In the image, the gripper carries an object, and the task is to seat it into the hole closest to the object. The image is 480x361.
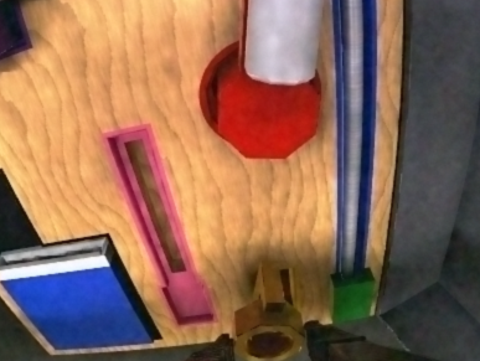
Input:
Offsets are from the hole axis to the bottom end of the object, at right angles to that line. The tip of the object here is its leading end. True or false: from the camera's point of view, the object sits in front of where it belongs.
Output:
True
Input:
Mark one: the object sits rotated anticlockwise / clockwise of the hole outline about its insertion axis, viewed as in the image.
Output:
clockwise
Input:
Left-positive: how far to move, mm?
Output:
-9.2 mm
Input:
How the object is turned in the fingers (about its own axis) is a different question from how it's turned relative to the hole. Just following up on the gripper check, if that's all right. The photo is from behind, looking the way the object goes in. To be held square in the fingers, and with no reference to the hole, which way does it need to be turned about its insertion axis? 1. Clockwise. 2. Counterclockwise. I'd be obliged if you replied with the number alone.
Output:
2
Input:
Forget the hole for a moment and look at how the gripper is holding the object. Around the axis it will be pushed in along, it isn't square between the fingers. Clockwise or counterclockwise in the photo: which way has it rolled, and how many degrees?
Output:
clockwise, 12 degrees
